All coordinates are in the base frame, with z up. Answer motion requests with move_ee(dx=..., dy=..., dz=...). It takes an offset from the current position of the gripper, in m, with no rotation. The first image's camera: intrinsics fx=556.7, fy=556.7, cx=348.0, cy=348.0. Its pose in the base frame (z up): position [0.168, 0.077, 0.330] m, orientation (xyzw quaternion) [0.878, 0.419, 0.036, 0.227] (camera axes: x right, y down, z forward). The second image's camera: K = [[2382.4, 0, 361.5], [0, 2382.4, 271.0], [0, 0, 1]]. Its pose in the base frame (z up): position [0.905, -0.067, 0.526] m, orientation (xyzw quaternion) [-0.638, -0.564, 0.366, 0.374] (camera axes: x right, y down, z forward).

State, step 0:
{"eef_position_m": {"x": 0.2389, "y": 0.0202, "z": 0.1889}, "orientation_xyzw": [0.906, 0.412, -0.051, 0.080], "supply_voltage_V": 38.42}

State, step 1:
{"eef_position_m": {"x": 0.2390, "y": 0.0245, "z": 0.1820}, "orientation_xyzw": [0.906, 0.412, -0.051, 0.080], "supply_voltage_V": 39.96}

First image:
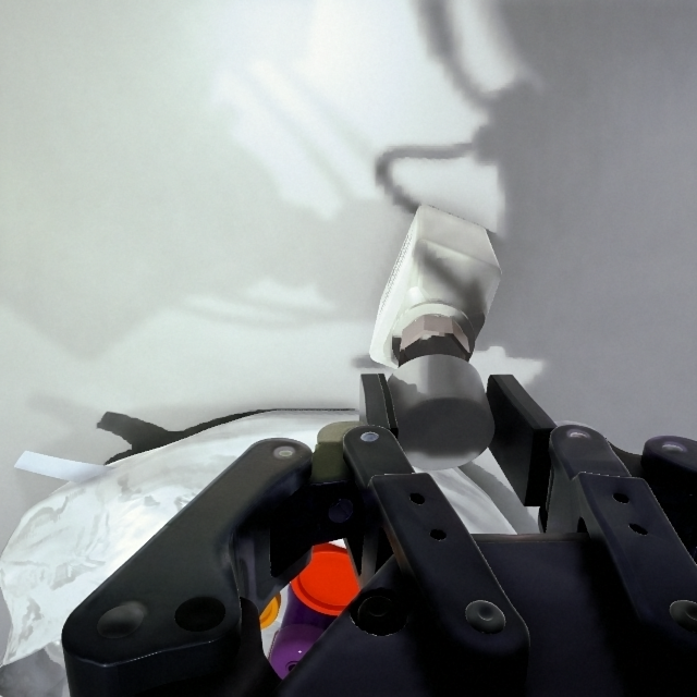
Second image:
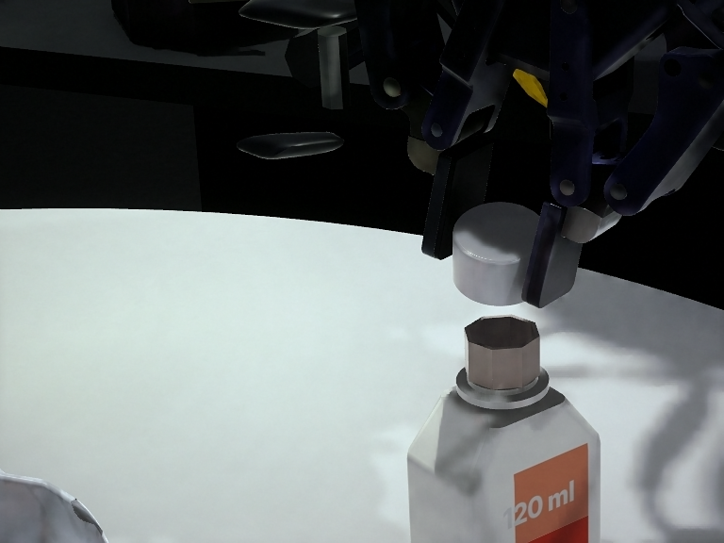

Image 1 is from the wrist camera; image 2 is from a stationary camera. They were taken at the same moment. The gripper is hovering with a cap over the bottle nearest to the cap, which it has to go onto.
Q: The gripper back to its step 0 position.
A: move_ee(dx=-0.0001, dy=-0.0043, dz=0.0069)
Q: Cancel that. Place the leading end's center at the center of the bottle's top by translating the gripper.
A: move_ee(dx=0.0005, dy=0.0001, dz=-0.0206)
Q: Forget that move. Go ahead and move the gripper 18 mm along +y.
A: move_ee(dx=0.0000, dy=0.0180, dz=0.0000)
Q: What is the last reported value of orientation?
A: [0.906, 0.412, -0.051, 0.080]
